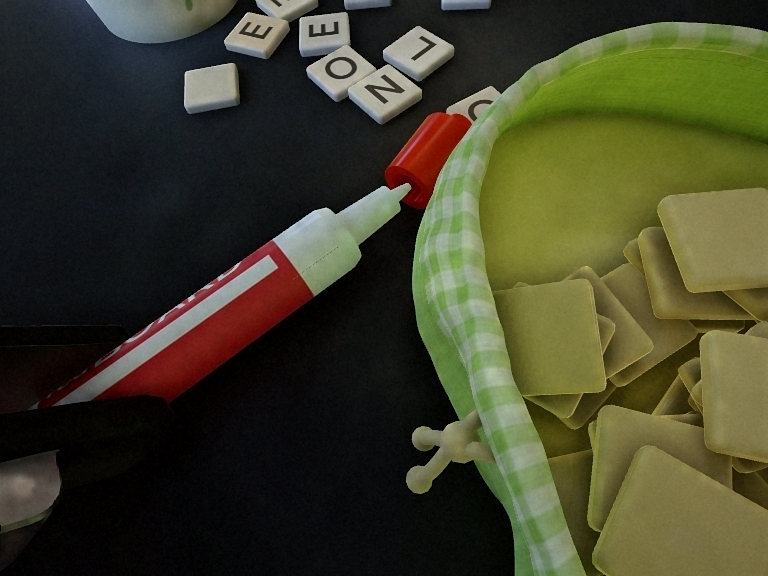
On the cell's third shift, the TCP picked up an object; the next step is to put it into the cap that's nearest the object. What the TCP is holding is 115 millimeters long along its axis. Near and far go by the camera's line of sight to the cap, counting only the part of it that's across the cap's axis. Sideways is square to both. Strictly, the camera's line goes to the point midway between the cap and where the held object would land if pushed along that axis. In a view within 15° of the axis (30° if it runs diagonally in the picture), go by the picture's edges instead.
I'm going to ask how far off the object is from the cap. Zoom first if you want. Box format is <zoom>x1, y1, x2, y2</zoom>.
<zoom>310, 130, 480, 300</zoom>
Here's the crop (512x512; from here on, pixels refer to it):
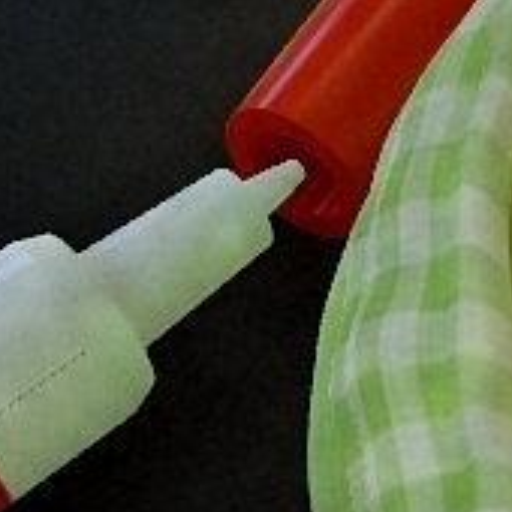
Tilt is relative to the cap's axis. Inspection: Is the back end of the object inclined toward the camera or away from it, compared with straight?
The back end is inclined 10° away from the camera.
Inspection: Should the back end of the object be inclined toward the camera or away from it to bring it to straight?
The back end should be inclined 10° toward the camera.
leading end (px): [299, 167]
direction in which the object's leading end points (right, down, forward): [0.79, -0.59, 0.18]
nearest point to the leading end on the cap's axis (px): [275, 197]
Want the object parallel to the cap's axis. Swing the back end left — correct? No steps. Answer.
no
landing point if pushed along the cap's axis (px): [318, 145]
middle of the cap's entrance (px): [293, 176]
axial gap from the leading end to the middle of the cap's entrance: 3.0 mm
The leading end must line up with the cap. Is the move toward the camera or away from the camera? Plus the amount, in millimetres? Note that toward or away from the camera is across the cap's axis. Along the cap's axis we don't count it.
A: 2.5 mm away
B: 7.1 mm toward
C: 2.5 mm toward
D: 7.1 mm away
D
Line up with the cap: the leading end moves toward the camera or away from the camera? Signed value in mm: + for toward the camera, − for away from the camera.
-7.1
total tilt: 16°
